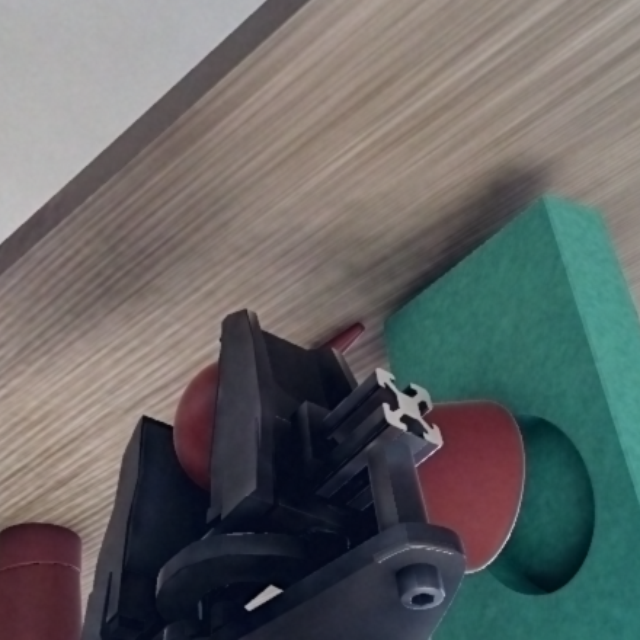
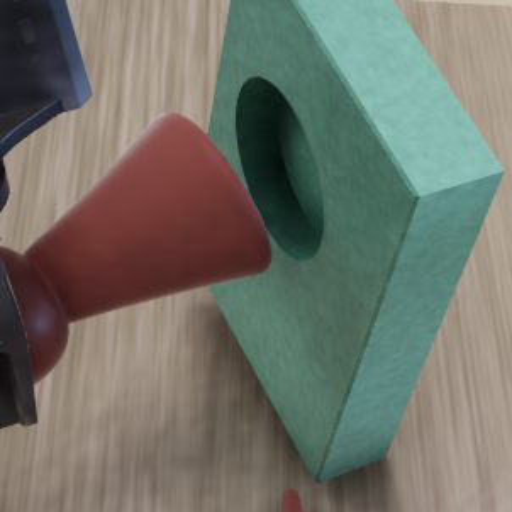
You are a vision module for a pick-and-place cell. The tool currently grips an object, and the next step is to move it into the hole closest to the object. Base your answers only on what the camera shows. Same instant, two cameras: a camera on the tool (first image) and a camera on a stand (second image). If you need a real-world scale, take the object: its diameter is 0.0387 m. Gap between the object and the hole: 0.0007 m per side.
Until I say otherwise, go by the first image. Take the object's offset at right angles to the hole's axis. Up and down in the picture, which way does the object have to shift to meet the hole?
Down
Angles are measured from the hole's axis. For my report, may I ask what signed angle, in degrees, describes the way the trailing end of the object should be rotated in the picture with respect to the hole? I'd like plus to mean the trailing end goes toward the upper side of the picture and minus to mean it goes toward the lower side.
-9.1°
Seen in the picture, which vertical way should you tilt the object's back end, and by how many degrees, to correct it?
Down, 9.1°
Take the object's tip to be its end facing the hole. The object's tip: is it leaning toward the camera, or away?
toward
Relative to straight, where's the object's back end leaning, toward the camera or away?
It's leaning away from the camera.
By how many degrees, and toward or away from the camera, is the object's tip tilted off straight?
13.5 degrees, toward the camera.
